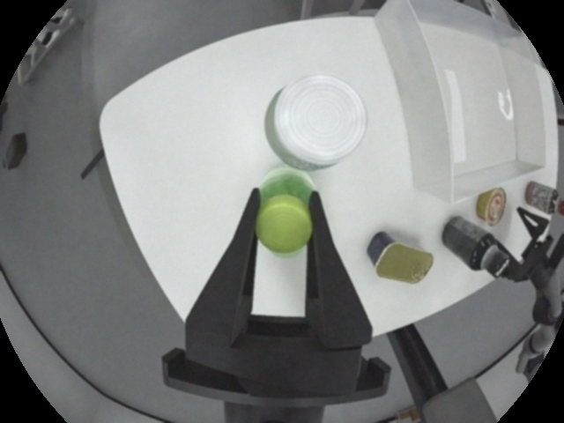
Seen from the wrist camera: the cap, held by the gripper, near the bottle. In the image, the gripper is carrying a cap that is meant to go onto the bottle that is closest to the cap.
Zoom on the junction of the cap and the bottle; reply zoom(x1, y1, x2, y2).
zoom(190, 110, 350, 270)
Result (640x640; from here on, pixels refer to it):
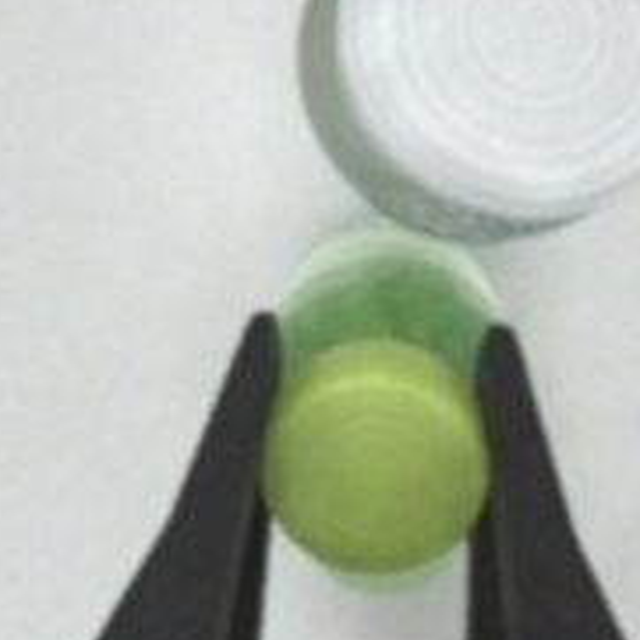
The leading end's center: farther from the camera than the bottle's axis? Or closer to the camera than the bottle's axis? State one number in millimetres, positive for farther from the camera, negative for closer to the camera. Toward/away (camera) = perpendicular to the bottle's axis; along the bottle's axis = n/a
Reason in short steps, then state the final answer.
Leading end at (375, 444), bottle at (384, 526)
Gap along the axis ≈ 7.4 mm
Pushed straight on, it lands at (375, 425)
Its miss has a component of 100.5 px closer to the camera
Scale that way ≈ 6.04 px/mm
Offset = 100.5 / 6.04 = 16.6 mm
Final answer: -16.6
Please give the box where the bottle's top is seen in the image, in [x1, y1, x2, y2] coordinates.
[301, 449, 465, 595]
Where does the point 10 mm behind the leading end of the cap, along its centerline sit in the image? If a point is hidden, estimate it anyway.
(373, 474)
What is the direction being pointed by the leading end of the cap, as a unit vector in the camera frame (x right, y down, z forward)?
[0.03, -0.34, 0.94]
